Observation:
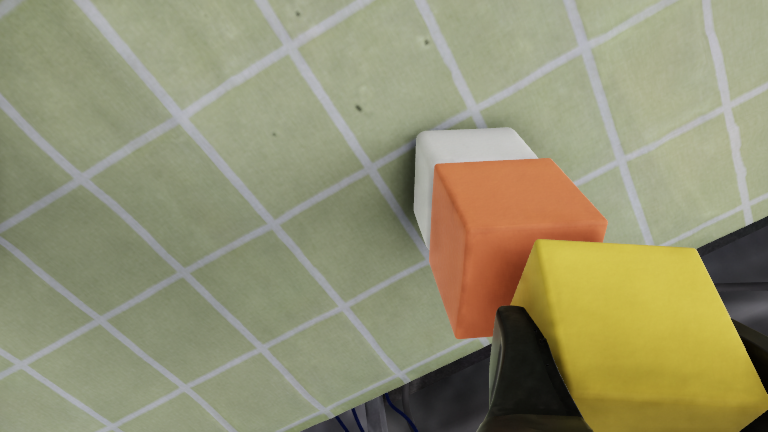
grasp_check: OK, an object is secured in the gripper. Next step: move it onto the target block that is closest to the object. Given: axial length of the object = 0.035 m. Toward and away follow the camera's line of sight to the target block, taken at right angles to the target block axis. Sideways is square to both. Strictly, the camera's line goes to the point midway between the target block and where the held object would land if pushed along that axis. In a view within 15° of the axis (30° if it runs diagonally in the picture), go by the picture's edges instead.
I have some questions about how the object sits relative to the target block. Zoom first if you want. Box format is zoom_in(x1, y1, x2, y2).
zoom_in(368, 30, 768, 430)
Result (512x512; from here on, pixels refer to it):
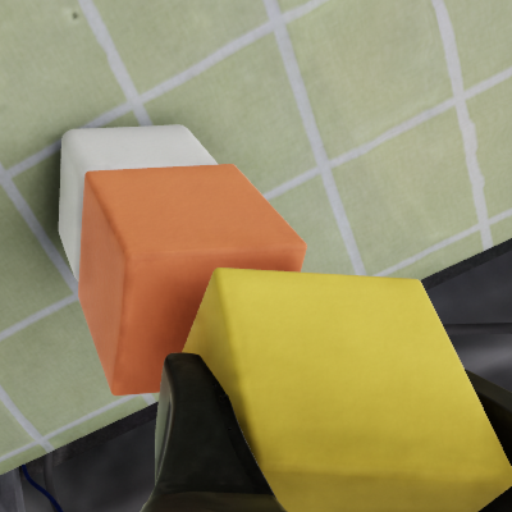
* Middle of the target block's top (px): [206, 326]
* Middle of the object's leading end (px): [284, 331]
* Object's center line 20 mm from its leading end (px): [313, 432]
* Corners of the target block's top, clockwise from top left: [126, 256], [311, 243], [273, 385], [111, 399]
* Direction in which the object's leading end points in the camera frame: [0.03, -0.72, 0.69]
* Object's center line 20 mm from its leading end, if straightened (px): [341, 412]
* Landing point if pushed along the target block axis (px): [262, 300]
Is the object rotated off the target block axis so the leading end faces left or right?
Right
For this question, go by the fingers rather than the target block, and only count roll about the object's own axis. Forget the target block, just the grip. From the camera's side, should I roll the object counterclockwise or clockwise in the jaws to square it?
counterclockwise
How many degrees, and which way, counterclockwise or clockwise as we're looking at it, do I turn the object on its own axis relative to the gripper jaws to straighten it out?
3.1 degrees counterclockwise
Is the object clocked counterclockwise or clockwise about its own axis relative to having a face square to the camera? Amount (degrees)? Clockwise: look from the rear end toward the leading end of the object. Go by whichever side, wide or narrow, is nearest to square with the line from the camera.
27.2° clockwise
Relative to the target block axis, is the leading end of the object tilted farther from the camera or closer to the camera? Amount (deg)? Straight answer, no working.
7.2° closer
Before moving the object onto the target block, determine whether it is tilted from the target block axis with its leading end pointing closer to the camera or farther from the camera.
Closer
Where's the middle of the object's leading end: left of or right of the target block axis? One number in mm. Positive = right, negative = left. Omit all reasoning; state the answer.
11.6
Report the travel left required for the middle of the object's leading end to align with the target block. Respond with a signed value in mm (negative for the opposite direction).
11.6
